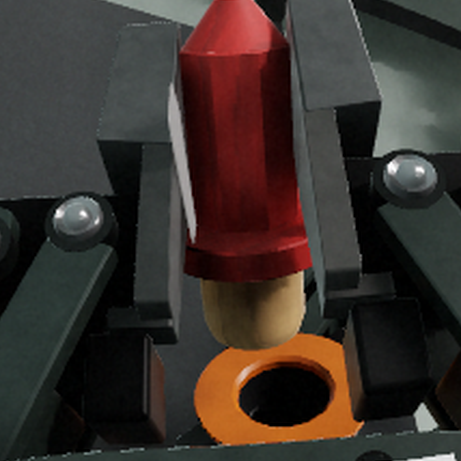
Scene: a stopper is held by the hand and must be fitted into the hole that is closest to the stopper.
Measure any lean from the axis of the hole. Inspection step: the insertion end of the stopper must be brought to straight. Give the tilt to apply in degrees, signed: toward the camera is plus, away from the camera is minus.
-6°
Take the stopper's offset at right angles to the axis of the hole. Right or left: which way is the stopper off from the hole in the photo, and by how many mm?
Left, 3.1 mm
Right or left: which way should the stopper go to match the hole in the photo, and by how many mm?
Right, 3.1 mm
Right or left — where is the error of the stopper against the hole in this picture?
Left
